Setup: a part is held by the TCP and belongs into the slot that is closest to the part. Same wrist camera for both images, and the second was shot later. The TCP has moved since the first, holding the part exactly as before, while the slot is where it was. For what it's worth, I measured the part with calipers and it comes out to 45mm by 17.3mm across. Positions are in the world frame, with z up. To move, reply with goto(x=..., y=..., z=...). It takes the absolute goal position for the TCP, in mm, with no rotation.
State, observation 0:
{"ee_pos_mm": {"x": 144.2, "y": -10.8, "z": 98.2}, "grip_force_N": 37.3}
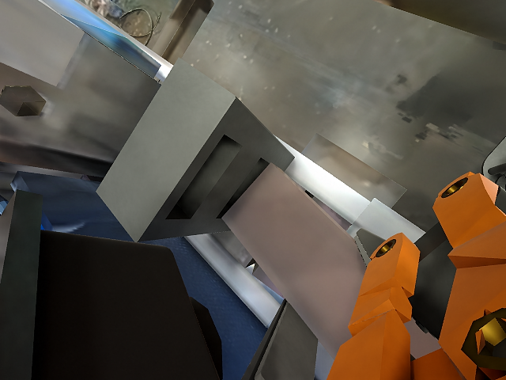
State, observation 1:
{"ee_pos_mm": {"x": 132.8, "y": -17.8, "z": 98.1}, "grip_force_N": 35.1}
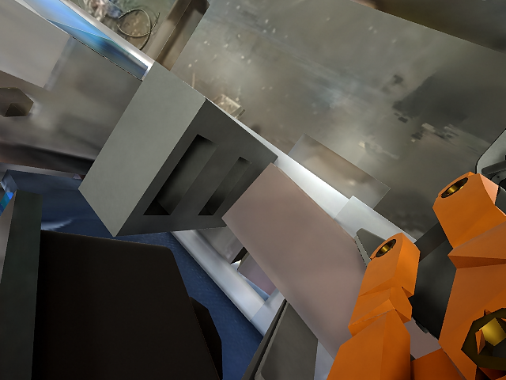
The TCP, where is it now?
{"x": 132.8, "y": -17.8, "z": 98.1}
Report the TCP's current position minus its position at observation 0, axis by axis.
{"x": -11.4, "y": -7.0, "z": -0.1}
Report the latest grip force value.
35.1 N
